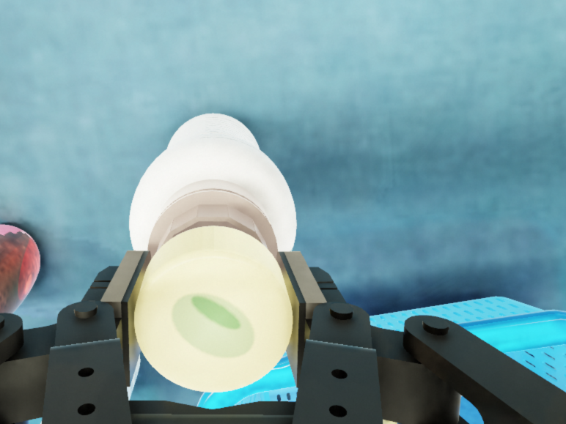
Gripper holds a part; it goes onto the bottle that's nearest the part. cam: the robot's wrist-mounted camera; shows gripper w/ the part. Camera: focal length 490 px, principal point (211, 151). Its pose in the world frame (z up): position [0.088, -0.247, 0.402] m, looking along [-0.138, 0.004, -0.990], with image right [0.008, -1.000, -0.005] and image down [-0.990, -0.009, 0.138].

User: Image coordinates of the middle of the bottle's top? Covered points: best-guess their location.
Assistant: (212, 272)
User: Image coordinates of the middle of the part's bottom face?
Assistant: (213, 290)
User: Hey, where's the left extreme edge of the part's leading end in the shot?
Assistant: (143, 289)
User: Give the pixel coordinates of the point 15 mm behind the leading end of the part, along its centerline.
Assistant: (213, 319)
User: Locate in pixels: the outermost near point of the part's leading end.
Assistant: (213, 224)
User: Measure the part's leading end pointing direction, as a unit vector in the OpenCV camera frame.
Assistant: [0.01, -0.22, 0.97]
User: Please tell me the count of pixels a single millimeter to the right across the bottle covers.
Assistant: 3.5
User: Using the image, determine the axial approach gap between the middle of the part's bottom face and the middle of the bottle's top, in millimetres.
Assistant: 2.5 mm
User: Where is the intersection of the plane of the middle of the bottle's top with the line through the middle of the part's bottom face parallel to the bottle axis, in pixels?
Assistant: (213, 286)
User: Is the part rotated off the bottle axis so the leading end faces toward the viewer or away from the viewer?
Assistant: toward
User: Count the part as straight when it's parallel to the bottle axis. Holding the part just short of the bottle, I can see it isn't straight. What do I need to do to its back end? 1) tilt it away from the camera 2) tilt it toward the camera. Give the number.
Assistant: 2
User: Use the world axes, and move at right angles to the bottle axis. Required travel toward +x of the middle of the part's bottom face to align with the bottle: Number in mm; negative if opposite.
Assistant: 4.2
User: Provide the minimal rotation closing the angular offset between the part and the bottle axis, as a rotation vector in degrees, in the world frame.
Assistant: [0, 5, 0]
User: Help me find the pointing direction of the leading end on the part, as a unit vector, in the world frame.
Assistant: [0.09, 0.00, -1.00]
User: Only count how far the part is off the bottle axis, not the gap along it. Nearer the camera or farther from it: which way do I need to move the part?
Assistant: Nearer the camera.
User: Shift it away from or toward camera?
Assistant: Toward
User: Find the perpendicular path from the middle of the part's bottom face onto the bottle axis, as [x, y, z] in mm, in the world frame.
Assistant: [4.2, 0.2, 0.0]
